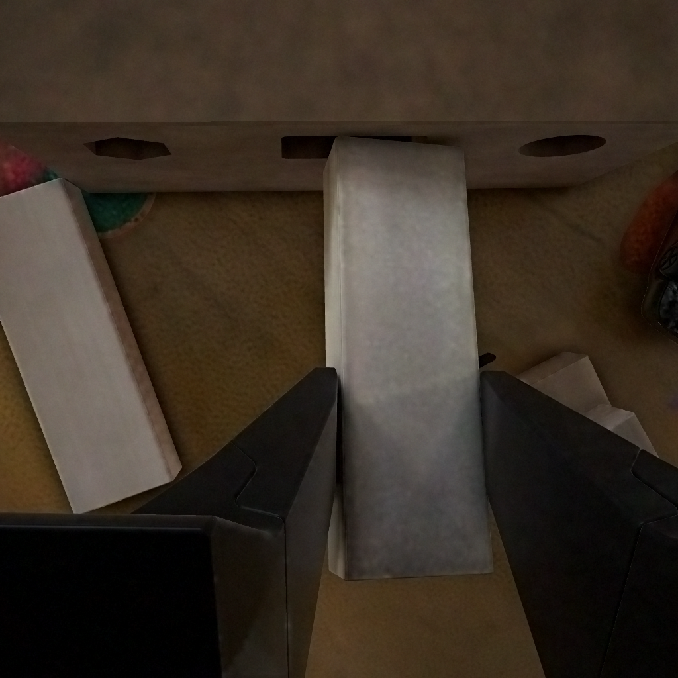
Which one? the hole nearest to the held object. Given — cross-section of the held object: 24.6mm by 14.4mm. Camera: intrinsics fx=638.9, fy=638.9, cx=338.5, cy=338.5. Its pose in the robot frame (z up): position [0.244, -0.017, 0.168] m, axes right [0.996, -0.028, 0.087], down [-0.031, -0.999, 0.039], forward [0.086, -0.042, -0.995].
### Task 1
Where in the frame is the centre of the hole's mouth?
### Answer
(351, 147)
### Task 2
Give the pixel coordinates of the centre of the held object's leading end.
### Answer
(391, 160)
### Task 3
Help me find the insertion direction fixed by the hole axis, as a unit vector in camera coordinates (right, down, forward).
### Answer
[-0.03, -1.00, -0.04]
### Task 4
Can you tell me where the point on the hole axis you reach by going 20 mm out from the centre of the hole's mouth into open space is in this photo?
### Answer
(353, 251)
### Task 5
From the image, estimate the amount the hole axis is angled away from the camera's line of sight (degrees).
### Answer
76 deg
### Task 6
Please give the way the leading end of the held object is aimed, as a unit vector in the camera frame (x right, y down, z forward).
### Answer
[-0.02, -0.97, 0.23]
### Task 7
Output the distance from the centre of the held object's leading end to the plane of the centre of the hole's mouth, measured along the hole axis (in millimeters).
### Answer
2.8 mm
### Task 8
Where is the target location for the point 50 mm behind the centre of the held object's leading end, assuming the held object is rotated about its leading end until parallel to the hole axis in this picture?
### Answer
(397, 417)
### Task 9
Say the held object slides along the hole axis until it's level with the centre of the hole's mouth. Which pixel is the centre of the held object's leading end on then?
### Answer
(390, 145)
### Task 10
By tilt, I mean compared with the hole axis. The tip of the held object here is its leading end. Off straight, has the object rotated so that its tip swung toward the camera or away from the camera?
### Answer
Away from the camera
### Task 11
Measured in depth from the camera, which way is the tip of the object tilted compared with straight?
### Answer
Away from the camera
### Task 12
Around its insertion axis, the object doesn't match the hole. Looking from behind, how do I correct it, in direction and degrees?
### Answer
Counter-clockwise by 7°
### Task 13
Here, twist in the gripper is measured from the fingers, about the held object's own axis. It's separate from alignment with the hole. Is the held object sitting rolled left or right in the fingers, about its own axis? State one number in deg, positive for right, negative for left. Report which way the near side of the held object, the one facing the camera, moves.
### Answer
11
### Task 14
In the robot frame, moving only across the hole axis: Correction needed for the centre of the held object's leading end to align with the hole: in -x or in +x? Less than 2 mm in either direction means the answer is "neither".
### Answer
-x
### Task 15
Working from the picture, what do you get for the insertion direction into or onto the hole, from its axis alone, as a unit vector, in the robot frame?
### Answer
[0.00, 1.00, 0.00]
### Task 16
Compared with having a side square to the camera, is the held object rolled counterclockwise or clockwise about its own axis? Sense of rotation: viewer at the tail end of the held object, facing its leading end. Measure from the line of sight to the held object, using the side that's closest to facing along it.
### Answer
Clockwise
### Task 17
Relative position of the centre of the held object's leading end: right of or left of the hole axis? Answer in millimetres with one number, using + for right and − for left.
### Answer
7.7
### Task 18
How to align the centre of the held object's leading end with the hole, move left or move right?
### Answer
Left
